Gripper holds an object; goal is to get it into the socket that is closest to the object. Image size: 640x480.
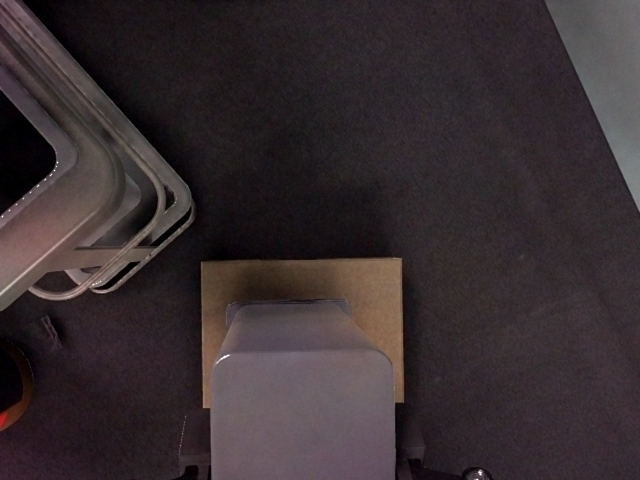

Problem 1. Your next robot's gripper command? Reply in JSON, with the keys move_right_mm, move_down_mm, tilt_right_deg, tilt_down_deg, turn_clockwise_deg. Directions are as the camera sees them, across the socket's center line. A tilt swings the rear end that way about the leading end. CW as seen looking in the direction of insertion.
{"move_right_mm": -0.5, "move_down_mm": 2.6, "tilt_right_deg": 0, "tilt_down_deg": 0, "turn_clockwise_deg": 0}
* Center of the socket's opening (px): (287, 373)
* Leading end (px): (290, 376)
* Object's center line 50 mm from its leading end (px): (294, 405)
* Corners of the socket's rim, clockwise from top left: (225, 300), (345, 298), (348, 445), (228, 450)
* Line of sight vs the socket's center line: 11 degrees
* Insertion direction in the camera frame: [-0.08, 0.01, 1.00]
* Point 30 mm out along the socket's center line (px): (289, 387)
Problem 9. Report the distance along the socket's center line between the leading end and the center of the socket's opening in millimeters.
Unclear from nearly end-on: about 2 to 33 mm. A look from the side would help.
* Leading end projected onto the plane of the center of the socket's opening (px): (288, 367)
